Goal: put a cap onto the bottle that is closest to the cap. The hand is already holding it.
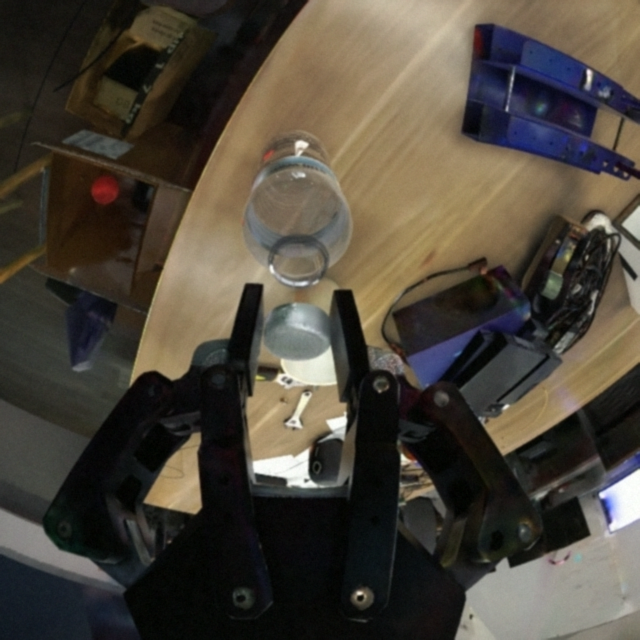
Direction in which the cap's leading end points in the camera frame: [-0.04, -0.83, 0.56]
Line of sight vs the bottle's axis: 36°
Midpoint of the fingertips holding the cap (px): (298, 302)
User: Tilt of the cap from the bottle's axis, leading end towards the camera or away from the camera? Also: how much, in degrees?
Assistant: Towards, 11°
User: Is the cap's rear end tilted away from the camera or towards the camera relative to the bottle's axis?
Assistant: Away
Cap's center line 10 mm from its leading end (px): (297, 344)
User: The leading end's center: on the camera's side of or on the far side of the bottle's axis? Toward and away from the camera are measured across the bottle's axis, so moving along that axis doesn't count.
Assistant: Far side
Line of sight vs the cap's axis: 56°
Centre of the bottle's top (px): (297, 272)
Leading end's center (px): (297, 322)
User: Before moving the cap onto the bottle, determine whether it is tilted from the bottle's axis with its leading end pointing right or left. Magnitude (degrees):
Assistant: Right, 1°
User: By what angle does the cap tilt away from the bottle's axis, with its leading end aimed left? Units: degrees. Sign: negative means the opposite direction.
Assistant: -1
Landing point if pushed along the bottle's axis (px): (296, 280)
